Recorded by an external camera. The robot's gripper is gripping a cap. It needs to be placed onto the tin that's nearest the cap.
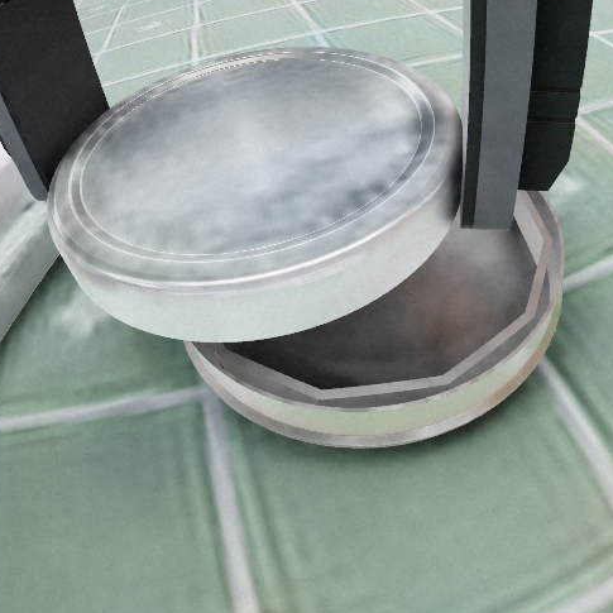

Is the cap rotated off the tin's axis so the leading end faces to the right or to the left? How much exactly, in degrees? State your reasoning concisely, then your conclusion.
Leading end at (255, 174)
10 mm back along its center line: (242, 121)
If it were straight, that would be at (242, 121)
The difference has a component of 1.0 px to the right
At about 6.44 px/mm, that's 1.0 / 6.44 = 0.2 mm
Its top leans asin(0.2 / 10) = 1° that way, so its leading end points to the left
Answer: 1° left
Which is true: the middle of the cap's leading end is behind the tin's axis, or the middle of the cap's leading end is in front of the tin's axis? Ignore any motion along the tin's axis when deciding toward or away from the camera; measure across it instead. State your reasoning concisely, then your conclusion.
Leading end at (255, 174), tin at (363, 229)
Gap along the axis ≈ 7.8 mm
Pushed straight on, it lands at (264, 210)
Its miss has a component of 37.8 px away from the viewer
Scale that way ≈ 3.89 px/mm
Offset = 37.8 / 3.89 = 9.7 mm
Answer: behind
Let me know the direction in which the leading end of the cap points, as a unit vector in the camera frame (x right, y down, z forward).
[0.11, 0.79, 0.60]
